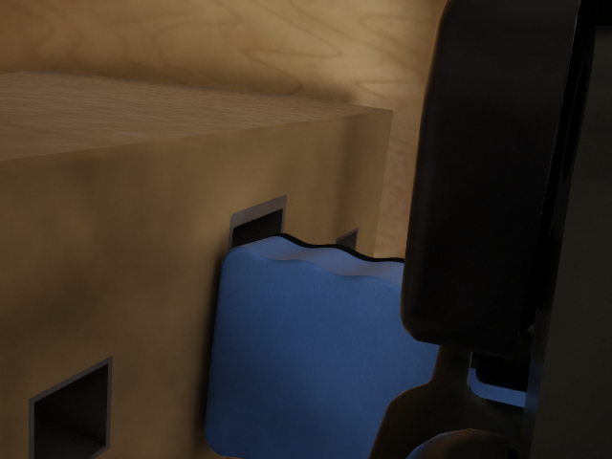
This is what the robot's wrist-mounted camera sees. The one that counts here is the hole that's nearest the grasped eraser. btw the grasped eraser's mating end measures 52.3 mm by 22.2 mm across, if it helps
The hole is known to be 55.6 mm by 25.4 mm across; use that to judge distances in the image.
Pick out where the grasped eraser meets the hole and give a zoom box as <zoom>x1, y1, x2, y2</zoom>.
<zoom>90, 89, 460, 459</zoom>
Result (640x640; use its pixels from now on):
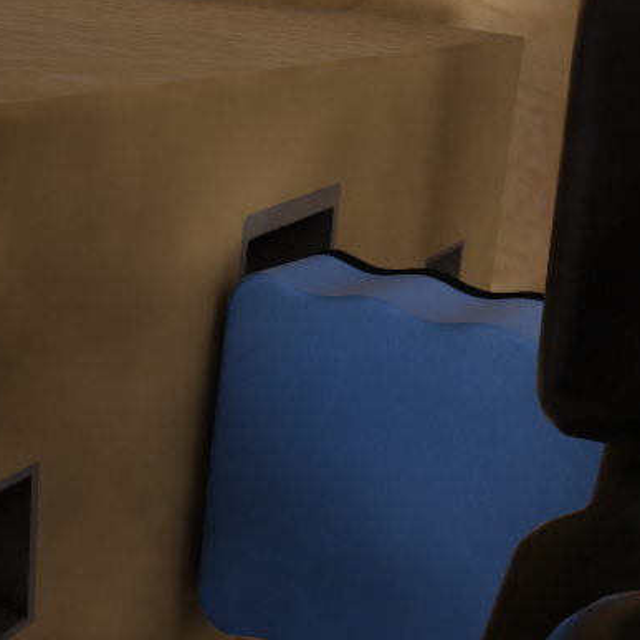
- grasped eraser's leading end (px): [248, 427]
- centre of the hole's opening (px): [278, 395]
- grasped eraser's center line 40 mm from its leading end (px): [512, 504]
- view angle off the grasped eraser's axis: 64°
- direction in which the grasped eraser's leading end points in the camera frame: [-0.90, -0.19, 0.39]
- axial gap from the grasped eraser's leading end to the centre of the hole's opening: 2.1 mm
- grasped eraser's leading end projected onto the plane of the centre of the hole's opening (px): [235, 424]
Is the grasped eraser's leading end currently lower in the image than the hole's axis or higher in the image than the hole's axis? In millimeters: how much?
lower, 5.8 mm
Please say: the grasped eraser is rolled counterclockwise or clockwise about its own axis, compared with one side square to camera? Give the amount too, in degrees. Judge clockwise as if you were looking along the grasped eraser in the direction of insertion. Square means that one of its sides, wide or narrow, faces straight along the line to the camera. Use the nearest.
counterclockwise, 23°
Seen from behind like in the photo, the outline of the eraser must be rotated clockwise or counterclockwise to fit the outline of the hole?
counterclockwise
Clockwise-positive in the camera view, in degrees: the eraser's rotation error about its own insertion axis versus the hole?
5°
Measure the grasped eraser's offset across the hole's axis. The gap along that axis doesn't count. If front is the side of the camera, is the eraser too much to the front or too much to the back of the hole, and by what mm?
Too much to the front, 10.6 mm.
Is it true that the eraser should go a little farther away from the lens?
Yes
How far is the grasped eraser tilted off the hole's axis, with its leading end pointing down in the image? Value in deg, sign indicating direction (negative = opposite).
1
